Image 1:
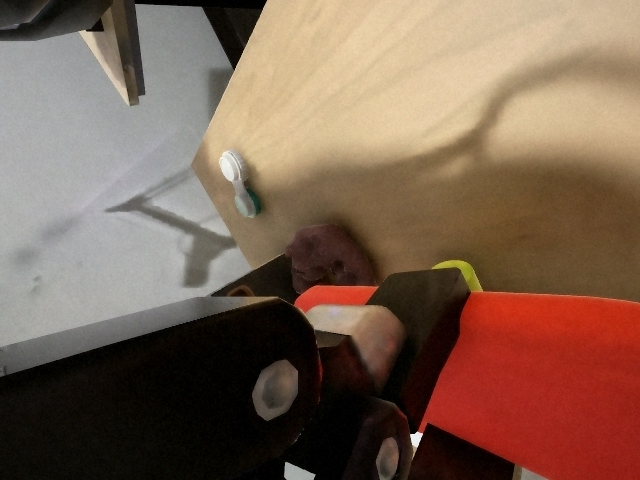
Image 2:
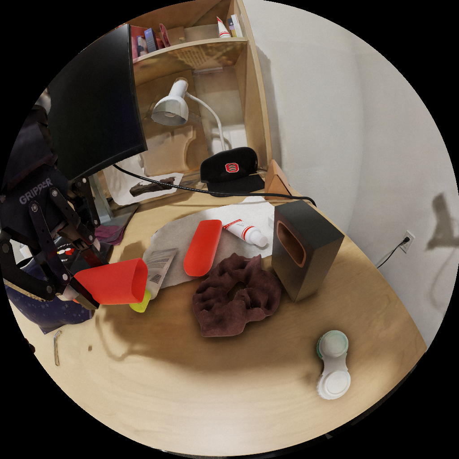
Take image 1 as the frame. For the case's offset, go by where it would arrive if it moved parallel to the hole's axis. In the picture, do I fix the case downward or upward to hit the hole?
Fix it upward in the picture.

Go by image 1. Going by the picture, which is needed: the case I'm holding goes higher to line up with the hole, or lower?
higher

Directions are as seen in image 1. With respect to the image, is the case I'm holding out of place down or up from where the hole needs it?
down

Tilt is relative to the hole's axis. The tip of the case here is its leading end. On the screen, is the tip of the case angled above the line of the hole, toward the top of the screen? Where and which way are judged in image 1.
Yes

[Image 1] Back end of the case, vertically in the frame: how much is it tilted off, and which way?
4°, down

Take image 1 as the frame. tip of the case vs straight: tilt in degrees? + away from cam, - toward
-4°
